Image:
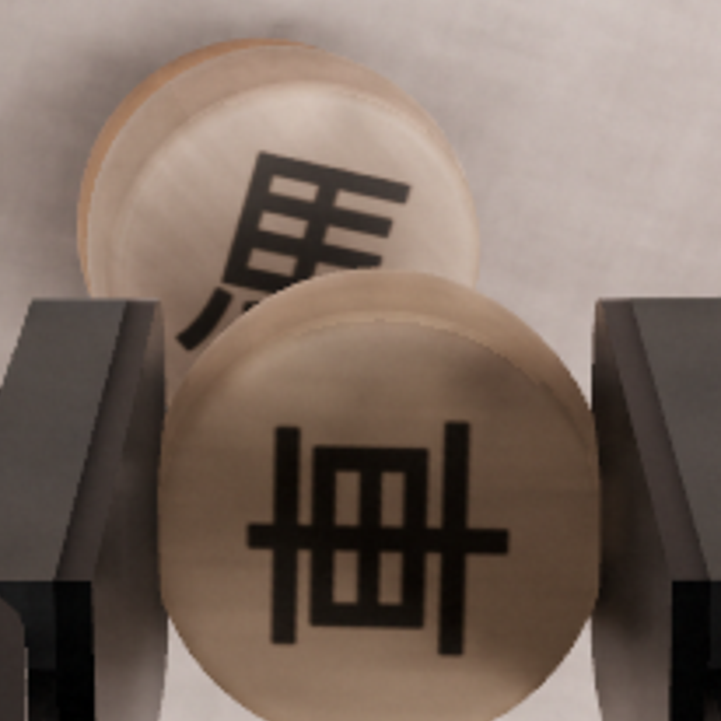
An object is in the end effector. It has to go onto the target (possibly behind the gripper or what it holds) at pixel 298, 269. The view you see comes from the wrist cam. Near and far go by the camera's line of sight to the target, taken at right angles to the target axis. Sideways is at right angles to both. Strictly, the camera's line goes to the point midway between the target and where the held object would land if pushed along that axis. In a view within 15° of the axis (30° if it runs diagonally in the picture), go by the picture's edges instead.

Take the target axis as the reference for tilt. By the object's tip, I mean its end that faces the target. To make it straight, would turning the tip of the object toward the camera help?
Yes
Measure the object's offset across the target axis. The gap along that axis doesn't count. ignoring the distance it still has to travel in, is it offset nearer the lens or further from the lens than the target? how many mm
further from the lens, 4 mm
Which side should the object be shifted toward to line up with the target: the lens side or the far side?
the lens side
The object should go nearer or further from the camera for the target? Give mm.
Nearer, 4 mm.
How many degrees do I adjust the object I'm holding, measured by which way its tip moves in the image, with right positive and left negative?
-9°
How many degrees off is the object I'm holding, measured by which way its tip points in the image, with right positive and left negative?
9°
